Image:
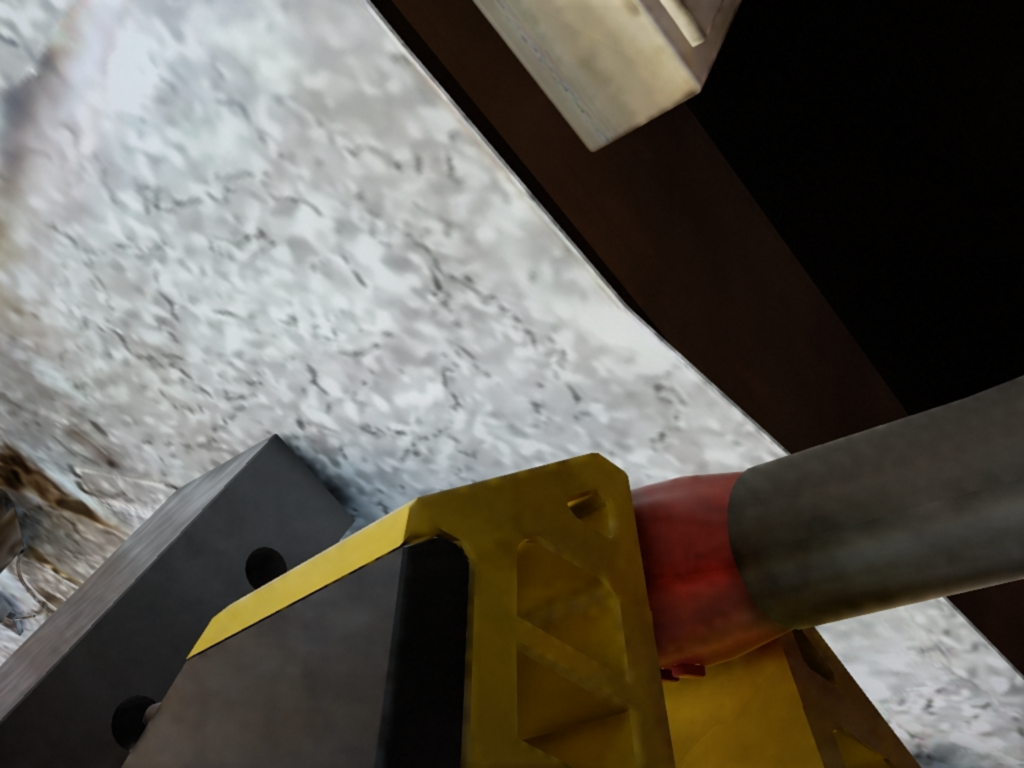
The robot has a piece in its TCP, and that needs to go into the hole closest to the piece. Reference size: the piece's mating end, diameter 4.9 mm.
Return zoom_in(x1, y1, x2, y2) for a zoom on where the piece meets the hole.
zoom_in(90, 660, 190, 760)
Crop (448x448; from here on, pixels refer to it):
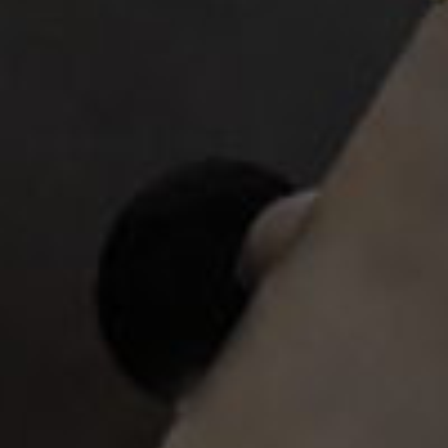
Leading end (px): (235, 275)
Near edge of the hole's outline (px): (96, 315)
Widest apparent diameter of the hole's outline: 257 px
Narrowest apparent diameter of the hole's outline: 231 px
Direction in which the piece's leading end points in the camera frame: [-0.64, 0.33, 0.70]
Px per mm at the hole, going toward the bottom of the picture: 23.8
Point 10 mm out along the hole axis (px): (318, 257)
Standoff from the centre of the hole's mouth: 2.3 mm
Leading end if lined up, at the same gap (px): (238, 278)
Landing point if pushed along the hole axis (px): (211, 281)
